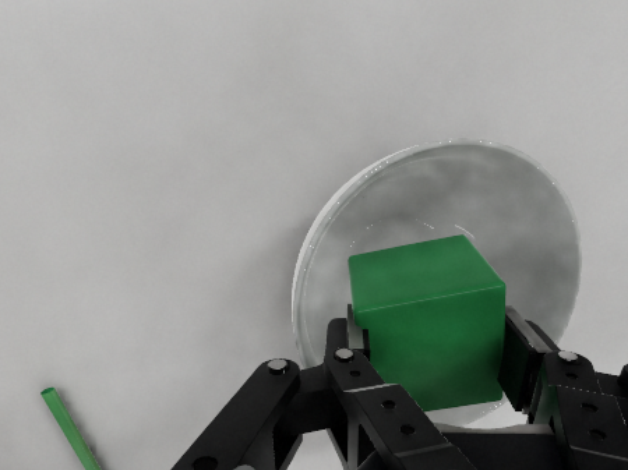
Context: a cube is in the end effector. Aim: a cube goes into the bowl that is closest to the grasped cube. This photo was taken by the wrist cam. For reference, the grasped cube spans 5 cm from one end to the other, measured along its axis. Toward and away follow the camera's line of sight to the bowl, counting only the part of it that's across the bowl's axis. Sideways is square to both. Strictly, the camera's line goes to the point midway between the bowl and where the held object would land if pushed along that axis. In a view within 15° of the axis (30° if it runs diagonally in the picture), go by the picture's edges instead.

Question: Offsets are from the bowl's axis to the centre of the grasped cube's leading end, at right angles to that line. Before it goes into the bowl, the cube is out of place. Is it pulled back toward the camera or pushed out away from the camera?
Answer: Pulled back
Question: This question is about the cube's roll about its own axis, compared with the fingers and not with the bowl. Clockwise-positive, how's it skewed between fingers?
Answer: -11°
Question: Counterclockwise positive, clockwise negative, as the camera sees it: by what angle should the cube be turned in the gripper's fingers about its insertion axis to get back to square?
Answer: -11°
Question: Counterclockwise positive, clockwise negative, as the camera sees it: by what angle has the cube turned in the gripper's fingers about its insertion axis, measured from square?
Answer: 11°
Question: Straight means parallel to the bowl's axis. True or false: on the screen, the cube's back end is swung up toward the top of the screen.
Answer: False
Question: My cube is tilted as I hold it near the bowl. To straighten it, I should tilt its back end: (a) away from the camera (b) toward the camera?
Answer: a
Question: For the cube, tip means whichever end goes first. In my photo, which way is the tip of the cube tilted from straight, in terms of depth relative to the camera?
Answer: Away from the camera
